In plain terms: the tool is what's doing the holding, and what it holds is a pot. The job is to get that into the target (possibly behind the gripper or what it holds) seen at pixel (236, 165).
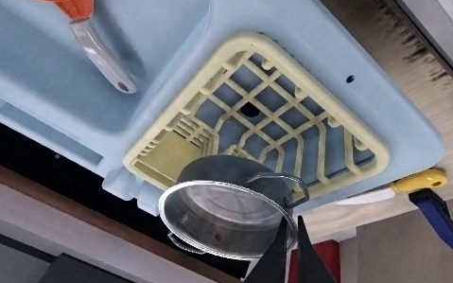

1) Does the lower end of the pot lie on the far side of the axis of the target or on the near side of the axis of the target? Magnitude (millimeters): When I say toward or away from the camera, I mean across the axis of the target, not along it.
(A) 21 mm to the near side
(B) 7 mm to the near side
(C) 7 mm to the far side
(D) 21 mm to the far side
D
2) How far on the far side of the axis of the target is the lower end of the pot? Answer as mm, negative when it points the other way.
21
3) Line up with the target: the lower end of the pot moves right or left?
Left
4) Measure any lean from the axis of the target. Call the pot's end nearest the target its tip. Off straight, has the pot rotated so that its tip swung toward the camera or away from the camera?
Away from the camera
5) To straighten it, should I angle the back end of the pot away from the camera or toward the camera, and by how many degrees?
Away from the camera, 4 degrees
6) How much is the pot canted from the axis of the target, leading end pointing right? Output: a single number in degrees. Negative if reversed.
0
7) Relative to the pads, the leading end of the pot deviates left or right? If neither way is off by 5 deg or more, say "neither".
neither
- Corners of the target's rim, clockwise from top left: (246, 39), (387, 165), (231, 226), (125, 165)
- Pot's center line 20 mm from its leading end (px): (230, 213)
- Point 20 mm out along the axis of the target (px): (229, 187)
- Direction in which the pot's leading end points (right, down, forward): [0.17, -0.64, 0.75]
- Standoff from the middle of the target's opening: 9 mm
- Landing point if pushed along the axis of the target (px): (239, 181)
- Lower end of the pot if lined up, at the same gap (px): (233, 175)
